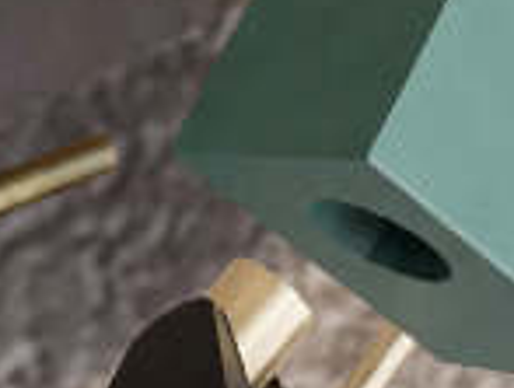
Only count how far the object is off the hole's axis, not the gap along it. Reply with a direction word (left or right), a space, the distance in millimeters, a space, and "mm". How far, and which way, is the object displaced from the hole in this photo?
left 5.9 mm
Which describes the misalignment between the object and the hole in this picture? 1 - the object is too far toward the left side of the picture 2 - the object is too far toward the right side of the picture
1
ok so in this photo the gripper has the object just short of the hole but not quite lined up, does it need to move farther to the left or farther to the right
farther to the right
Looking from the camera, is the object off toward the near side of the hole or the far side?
Near side
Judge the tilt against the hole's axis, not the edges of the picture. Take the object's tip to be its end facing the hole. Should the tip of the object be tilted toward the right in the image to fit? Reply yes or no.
no
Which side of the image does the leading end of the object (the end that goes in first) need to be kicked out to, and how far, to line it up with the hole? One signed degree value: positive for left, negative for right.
12.2°
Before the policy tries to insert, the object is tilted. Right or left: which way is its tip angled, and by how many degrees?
Right, 12.2 degrees
